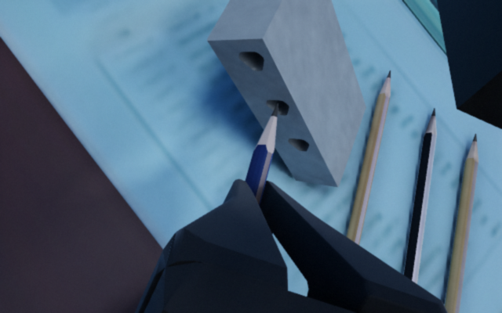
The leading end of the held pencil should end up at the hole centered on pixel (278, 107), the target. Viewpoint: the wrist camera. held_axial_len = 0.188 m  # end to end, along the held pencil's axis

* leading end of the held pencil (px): (277, 103)
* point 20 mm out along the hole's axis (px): (258, 150)
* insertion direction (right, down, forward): [0.38, -0.83, 0.42]
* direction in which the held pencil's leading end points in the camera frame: [0.25, -0.88, 0.40]
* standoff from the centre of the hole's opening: 4.3 mm
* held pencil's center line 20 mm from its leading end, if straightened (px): (256, 149)
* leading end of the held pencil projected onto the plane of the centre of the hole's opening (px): (281, 94)
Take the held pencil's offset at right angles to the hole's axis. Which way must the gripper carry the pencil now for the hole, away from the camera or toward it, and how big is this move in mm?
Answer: Away from the camera, 8.9 mm.
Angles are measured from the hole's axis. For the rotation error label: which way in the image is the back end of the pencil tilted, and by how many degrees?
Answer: Right, 8°
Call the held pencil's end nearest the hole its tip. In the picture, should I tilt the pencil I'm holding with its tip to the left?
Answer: No
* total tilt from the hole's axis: 8°
